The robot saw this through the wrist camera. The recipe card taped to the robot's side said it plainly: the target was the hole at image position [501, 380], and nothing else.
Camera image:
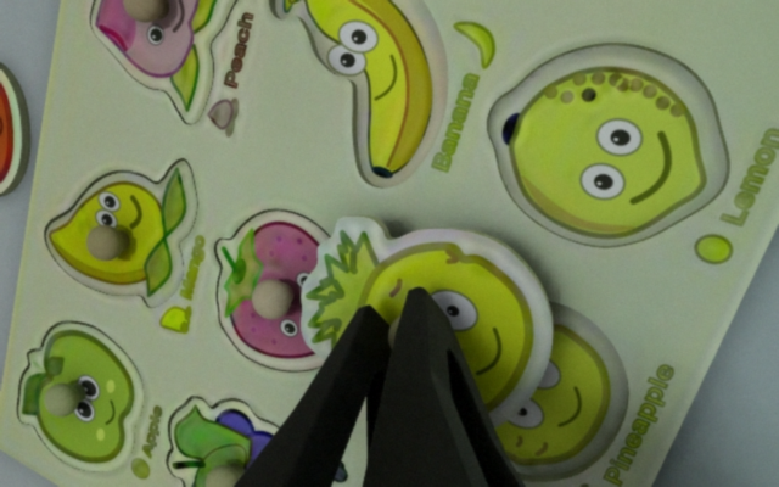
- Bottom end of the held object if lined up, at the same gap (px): (490, 407)

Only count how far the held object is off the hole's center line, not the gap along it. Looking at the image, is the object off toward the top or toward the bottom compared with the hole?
It's off toward the top of the image.

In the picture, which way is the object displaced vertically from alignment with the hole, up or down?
Up

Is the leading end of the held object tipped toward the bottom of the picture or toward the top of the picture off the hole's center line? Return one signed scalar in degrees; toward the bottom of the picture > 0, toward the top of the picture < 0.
0

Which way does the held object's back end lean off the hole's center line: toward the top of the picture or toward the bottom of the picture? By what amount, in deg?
0°
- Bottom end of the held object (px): (420, 318)
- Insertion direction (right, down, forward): [0.32, -0.13, 0.94]
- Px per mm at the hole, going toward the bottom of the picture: 3.4
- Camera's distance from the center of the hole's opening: 16.5 cm
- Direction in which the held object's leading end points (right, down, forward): [0.33, -0.14, 0.94]
